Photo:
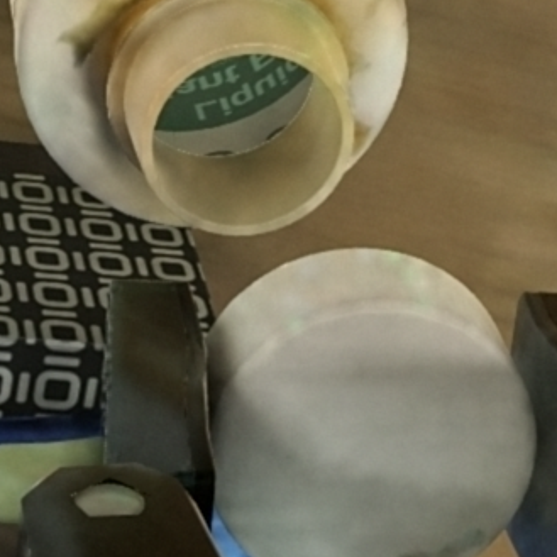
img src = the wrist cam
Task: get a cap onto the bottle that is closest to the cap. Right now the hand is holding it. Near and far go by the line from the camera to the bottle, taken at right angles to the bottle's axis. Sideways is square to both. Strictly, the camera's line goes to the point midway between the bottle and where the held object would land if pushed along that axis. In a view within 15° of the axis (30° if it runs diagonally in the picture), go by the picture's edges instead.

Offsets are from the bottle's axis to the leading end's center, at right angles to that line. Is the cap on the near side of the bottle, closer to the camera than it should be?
No
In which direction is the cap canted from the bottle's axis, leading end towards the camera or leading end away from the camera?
Away
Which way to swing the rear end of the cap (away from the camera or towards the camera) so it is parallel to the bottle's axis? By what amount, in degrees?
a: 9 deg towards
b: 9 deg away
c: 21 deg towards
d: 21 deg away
b
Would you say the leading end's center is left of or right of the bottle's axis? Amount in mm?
Right, 0.5 mm
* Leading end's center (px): [348, 395]
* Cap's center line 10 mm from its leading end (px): [368, 450]
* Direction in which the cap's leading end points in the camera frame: [-0.02, -0.32, 0.95]
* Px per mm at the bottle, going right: 10.2
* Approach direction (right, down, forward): [-0.08, -0.45, 0.89]
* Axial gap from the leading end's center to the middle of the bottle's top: 33.1 mm
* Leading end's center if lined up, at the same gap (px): [314, 321]
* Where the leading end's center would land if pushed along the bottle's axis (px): [277, 209]
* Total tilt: 9 deg
